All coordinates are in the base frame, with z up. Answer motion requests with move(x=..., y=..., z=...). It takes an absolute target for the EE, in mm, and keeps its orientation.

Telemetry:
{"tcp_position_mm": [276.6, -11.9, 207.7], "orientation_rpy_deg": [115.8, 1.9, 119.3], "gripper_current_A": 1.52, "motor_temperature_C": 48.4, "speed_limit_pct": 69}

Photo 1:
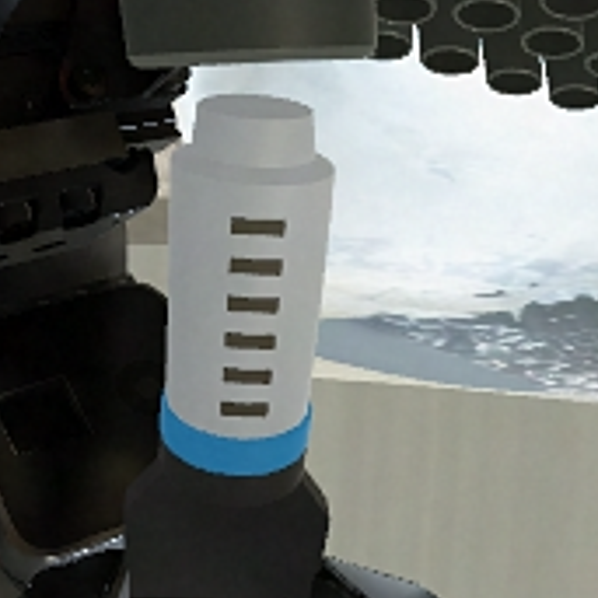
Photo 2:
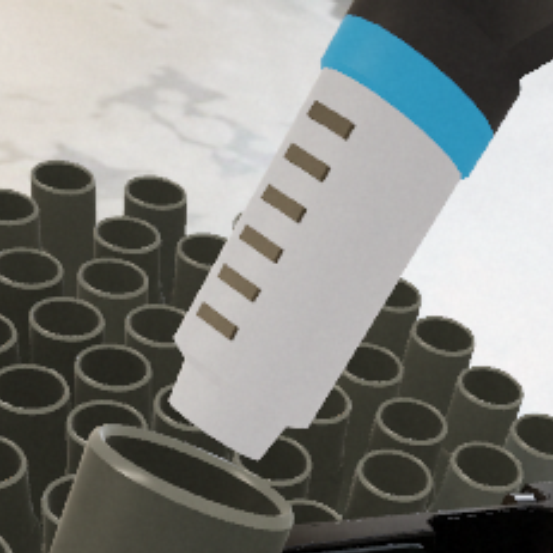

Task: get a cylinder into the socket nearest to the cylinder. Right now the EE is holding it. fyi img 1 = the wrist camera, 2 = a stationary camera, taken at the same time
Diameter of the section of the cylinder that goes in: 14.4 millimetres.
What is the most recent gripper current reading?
1.52 A
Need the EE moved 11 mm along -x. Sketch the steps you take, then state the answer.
Now at [276.6, -11.9, 207.7]
Move by [-11.0, 0.0, 0.0]
x: 276.6 - 11.0 = 265.6
y: -11.9 + 0.0 = -11.9
z: 207.7 + 0.0 = 207.7
Final answer: move(x=265.6, y=-11.9, z=207.7)
